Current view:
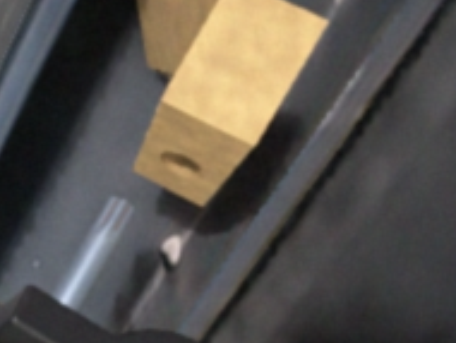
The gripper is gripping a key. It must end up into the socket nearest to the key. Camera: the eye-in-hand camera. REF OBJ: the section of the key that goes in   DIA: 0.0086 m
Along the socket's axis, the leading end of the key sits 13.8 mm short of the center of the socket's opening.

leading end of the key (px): (123, 203)
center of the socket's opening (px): (181, 165)
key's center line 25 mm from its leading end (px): (75, 285)
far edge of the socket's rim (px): (176, 173)
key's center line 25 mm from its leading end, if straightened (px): (74, 287)
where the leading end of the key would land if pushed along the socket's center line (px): (150, 157)
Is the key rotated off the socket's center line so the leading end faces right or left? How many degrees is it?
0 deg
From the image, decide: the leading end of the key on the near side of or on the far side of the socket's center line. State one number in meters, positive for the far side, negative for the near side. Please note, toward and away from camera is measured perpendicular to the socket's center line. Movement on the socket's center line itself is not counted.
+0.0045
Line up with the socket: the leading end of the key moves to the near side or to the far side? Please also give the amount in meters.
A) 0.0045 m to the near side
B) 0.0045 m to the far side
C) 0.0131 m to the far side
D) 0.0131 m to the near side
A
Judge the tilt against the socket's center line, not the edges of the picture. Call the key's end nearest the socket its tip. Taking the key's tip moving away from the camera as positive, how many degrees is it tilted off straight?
5°
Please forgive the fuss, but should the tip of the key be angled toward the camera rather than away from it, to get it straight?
Yes
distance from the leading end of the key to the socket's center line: 0.0091 m
